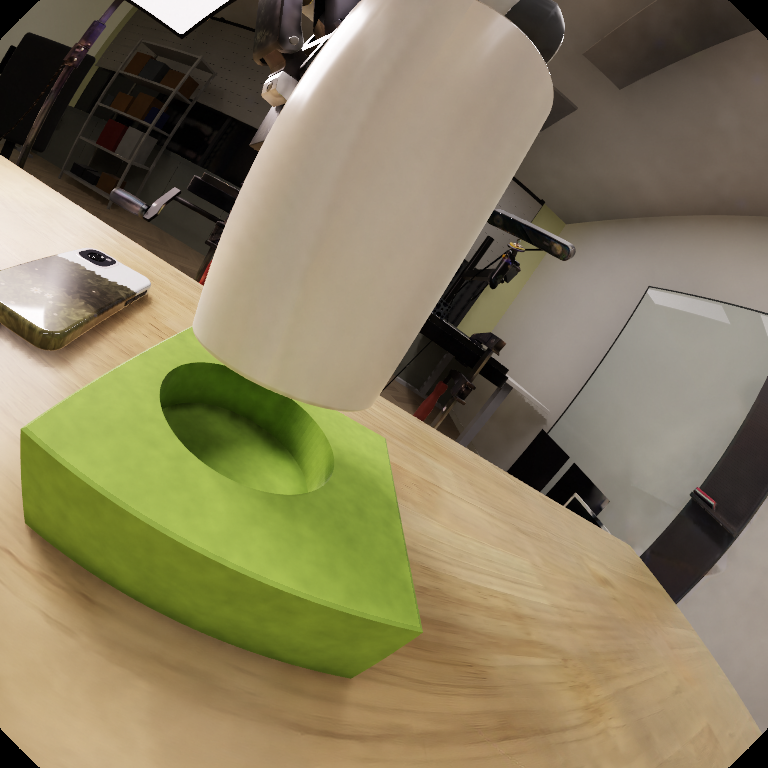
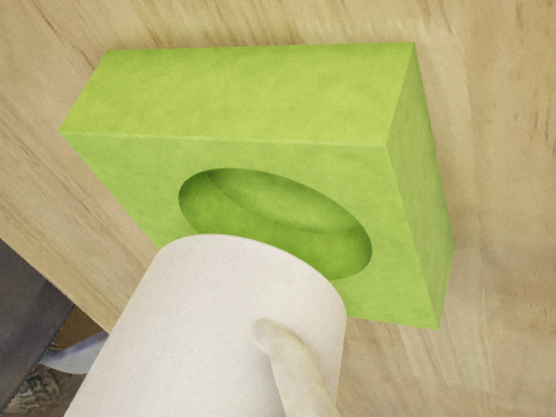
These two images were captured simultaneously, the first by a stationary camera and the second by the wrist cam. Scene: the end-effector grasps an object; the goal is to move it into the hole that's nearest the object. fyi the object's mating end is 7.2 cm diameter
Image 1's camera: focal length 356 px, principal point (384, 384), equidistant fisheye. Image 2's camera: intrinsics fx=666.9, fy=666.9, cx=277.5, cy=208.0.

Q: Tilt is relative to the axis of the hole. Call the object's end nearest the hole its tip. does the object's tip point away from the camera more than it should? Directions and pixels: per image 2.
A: yes
